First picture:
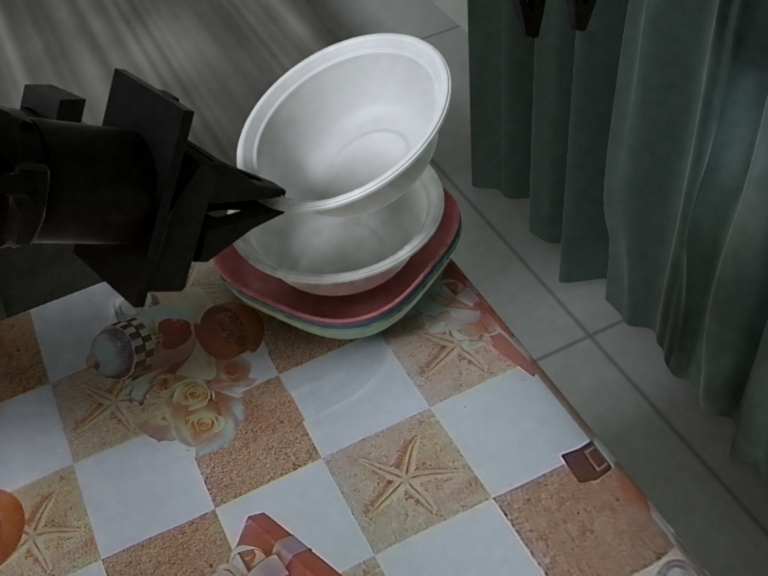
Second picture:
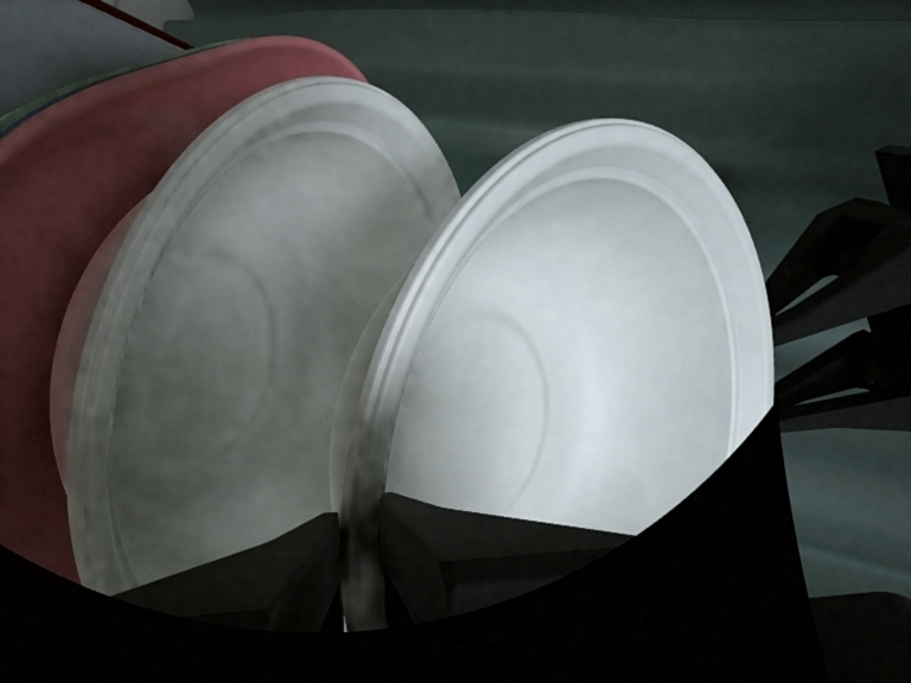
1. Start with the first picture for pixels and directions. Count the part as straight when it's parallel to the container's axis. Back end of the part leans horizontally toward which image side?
Left

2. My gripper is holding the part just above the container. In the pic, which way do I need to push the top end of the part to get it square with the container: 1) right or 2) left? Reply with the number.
1

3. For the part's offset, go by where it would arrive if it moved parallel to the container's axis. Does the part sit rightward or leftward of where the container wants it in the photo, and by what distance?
Rightward, 24 mm

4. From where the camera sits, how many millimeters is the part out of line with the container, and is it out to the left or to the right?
24 mm, to the right

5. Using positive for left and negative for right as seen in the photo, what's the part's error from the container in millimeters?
-24 mm

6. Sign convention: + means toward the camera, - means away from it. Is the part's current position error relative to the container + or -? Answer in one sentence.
The error is -.

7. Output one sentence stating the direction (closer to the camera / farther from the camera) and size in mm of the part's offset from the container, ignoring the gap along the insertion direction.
The part is 5 mm farther from the camera.

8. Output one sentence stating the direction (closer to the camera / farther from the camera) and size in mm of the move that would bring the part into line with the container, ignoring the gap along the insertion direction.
Move it 5 mm closer to the camera.

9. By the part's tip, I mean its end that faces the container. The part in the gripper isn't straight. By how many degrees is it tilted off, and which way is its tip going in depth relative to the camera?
5°, tip away from the camera

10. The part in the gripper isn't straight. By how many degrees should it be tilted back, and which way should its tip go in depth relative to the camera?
5°, tip toward the camera

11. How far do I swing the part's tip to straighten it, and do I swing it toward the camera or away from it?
5°, toward the camera
